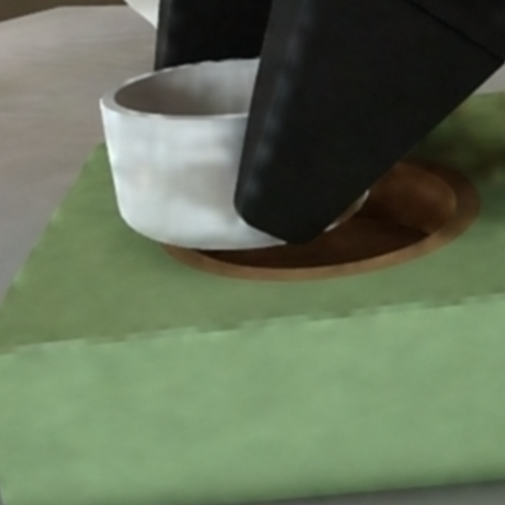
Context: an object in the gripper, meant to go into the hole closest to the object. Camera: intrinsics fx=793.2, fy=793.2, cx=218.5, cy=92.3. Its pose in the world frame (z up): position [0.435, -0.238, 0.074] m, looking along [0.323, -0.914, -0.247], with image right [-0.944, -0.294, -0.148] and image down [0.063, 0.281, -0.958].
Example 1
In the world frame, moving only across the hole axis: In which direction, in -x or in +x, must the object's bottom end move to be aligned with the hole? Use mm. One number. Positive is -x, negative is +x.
+11
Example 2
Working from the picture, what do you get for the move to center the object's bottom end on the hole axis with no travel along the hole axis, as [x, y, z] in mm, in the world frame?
[-10.8, -1.3, 0.0]
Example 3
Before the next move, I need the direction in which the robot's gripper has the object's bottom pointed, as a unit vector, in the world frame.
[0.05, 0.03, -1.00]
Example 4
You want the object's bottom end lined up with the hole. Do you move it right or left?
Right
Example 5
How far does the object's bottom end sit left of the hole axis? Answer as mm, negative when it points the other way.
+11
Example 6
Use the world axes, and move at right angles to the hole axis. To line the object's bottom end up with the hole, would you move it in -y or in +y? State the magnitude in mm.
-y, 1 mm
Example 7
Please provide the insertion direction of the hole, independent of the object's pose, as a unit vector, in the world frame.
[0.00, 0.00, -1.00]
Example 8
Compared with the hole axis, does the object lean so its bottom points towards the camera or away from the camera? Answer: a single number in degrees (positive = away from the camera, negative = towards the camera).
-1
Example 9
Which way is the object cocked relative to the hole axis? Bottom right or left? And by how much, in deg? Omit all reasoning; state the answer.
Left, 3°
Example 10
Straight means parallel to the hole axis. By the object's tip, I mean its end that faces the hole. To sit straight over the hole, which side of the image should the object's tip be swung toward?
Right
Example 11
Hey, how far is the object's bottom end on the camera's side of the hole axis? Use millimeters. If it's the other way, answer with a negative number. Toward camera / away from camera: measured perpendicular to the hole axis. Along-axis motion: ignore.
-2
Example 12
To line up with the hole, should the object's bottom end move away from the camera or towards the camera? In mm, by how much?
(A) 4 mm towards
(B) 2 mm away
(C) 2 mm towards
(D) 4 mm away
C
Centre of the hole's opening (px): [314, 206]
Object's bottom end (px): [244, 204]
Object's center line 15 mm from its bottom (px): [236, 111]
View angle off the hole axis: 67°
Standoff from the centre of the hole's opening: 1 mm
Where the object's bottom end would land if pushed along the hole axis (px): [245, 210]
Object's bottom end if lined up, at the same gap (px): [313, 199]
